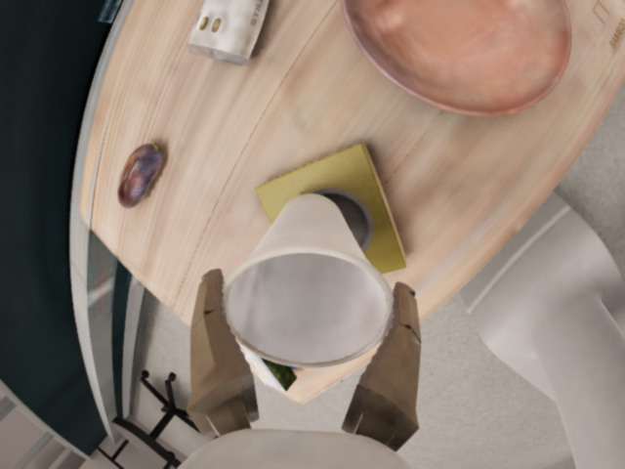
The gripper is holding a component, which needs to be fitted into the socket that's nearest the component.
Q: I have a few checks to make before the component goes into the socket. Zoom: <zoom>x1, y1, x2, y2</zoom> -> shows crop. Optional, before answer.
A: <zoom>120, 170, 350, 400</zoom>
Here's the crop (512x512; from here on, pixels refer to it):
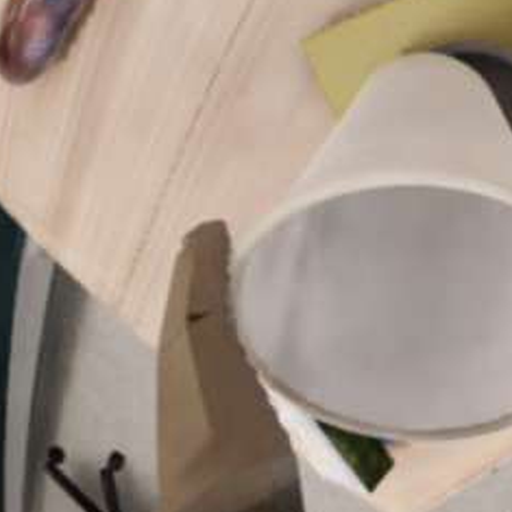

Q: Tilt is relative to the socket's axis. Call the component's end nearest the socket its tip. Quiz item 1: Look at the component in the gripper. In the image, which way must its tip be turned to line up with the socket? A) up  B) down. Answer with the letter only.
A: B

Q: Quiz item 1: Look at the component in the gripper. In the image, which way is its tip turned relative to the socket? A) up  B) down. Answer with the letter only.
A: A

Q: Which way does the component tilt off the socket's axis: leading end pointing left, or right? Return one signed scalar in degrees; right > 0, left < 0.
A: -15

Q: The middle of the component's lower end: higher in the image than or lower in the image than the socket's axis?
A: Higher
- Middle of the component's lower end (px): (426, 116)
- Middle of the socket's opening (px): (475, 128)
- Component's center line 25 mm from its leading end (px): (425, 145)
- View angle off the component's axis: 28 degrees
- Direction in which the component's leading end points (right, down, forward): [0.01, -0.50, 0.86]
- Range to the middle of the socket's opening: 28.3 cm
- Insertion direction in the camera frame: [0.28, -0.37, 0.89]
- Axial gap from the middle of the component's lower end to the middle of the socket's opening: 10.1 mm
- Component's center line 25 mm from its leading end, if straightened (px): (408, 137)
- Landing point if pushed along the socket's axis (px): (432, 109)
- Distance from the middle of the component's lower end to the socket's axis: 21.2 mm
